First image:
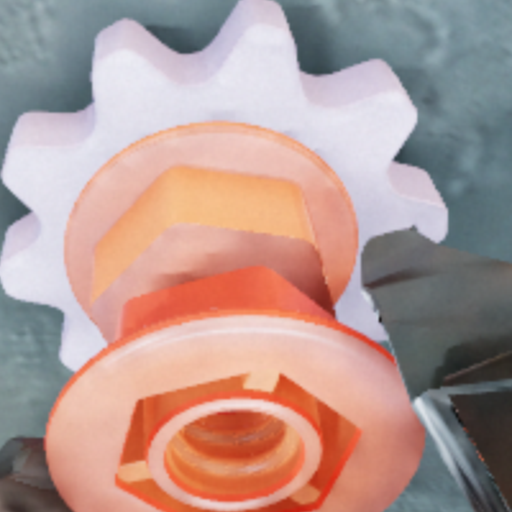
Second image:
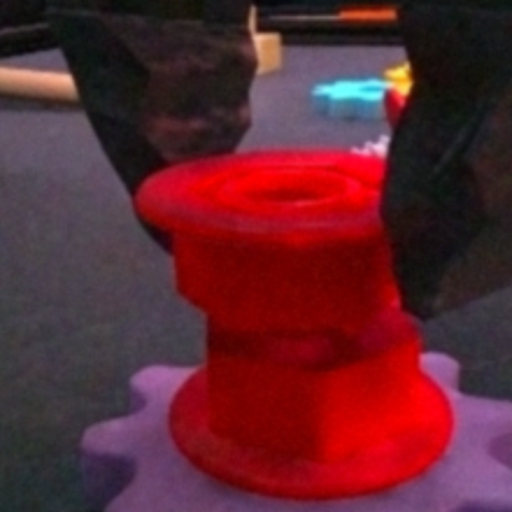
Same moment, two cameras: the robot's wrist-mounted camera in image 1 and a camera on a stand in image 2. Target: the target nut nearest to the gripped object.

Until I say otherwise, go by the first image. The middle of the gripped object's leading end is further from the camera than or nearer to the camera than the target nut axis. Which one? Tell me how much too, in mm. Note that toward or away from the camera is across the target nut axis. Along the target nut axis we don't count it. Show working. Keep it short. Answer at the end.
The first image: leading end at (224, 367), target nut at (217, 323)
The second image: leading end at (291, 287), target nut at (309, 317)
Let g be the gap along the axis, d the offset away from the first image's camera, and s the offset to the right in the first image
s ≈ 0.3 mm
In the first image it looks 4.7 mm out along the axis: 0.66 g + 0.75 d = 4.7
In the second image it looks 3.5 mm out along the axis: 0.91 g - 0.16 d - 0.38 s = 3.5
Solving: g = 4.4 mm, d = 2.4 mm
Answer: 2.4 mm further
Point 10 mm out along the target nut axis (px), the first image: (224, 390)
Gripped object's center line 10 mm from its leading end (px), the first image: (232, 440)
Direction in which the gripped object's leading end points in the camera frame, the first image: [-0.01, -0.66, 0.75]
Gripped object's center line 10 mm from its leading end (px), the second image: (290, 205)
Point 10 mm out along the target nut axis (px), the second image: (308, 238)
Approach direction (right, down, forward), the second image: [0.03, 0.96, 0.26]
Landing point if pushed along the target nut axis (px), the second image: (292, 322)
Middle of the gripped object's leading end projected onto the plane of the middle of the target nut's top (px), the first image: (221, 339)
